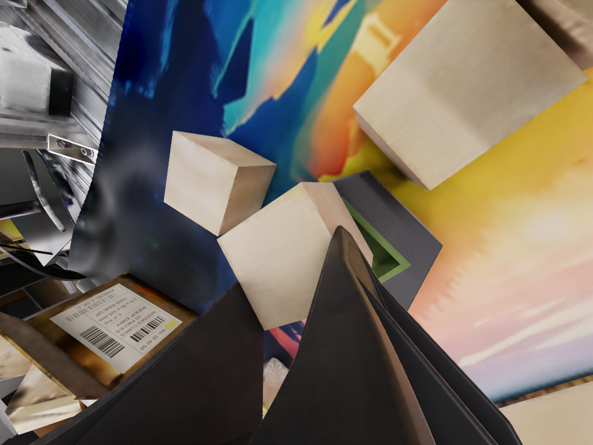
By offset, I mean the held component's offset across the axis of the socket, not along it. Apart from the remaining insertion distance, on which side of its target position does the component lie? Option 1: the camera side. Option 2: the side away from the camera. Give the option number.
1

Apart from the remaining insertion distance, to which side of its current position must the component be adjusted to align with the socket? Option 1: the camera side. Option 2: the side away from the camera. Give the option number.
2

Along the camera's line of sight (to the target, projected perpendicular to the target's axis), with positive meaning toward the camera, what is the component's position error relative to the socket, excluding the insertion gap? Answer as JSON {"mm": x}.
{"mm": 11.1}

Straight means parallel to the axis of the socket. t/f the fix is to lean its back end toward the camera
false

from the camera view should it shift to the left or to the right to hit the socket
to the right

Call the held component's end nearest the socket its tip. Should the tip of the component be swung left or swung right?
It should be swung left.

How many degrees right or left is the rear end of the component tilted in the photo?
6° left.

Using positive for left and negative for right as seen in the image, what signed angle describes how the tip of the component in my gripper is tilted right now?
-6°

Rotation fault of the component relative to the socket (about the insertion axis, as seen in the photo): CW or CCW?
CW

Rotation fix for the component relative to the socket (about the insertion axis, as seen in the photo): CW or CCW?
CCW
